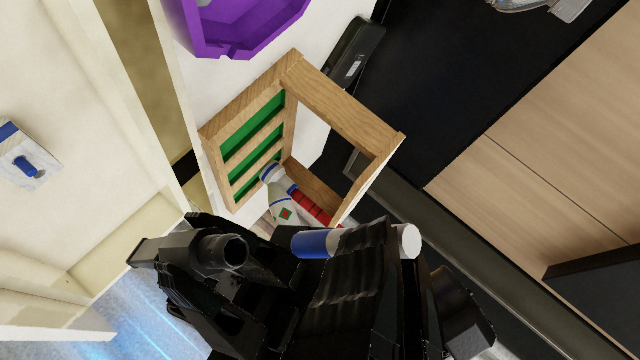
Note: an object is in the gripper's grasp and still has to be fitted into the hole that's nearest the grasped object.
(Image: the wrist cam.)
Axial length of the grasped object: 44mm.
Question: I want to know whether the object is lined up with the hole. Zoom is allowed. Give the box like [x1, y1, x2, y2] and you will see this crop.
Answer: [180, 180, 360, 360]
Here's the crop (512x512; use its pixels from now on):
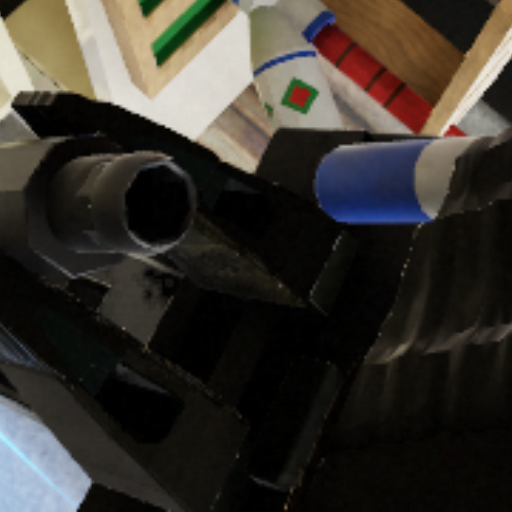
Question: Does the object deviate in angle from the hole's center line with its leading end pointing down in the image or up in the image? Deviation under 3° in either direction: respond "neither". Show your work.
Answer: Leading end at (340, 184)
10 mm back along its center line: (398, 182)
If it were straight, that would be at (400, 182)
The difference has a component of 0.1 px down in the image
At about 9.17 px/mm, that's 0.1 / 9.17 = 0.0 mm
Its back end leans asin(0.0 / 10) = 0° that way
Answer: neither
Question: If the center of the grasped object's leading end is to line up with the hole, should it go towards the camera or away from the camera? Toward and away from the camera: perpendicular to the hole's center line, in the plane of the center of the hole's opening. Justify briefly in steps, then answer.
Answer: Leading end at (340, 184), hole at (159, 202)
Gap along the axis ≈ 34.9 mm
Pushed straight in, it lands at (172, 190)
Its miss has a component of 12.7 px away from the camera
Scale that way ≈ 6.21 px/mm
Offset = 12.7 / 6.21 = 2.0 mm
Answer: Towards
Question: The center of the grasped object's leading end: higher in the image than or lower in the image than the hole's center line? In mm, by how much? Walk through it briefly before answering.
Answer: Leading end at (340, 184), hole at (159, 202)
Gap along the axis ≈ 34.9 mm
Pushed straight in, it lands at (172, 190)
Its miss has a component of 12.2 px up in the image
Scale that way ≈ 7.36 px/mm
Offset = 12.2 / 7.36 = 1.7 mm
Answer: Higher, 1.7 mm
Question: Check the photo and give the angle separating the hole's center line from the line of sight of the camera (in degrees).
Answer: 33°
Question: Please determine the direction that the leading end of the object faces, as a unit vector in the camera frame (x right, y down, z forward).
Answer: [-0.68, 0.14, 0.72]
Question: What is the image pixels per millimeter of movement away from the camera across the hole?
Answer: 6.3
